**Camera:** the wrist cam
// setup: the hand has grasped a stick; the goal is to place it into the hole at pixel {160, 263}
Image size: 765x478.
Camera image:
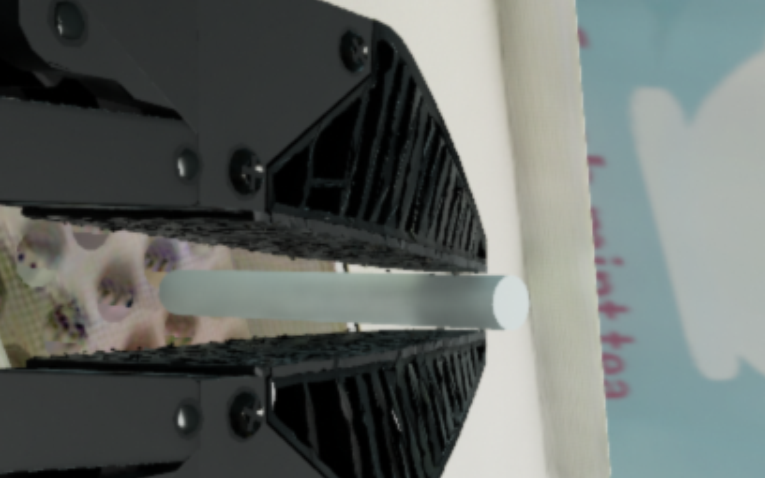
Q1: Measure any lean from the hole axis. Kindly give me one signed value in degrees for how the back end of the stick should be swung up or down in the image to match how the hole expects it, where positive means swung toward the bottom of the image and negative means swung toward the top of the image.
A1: +3°
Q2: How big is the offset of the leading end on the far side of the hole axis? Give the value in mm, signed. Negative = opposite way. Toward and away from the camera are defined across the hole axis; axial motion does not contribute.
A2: 0
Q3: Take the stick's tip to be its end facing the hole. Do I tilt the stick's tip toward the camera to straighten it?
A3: Yes.
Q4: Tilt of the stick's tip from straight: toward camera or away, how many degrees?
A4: Away, 18°
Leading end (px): (177, 292)
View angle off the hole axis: 56°
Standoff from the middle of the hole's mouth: 4 mm
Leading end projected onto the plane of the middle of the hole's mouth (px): (156, 290)
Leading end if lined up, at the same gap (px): (181, 265)
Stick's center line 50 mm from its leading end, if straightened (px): (459, 323)
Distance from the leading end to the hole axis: 5 mm
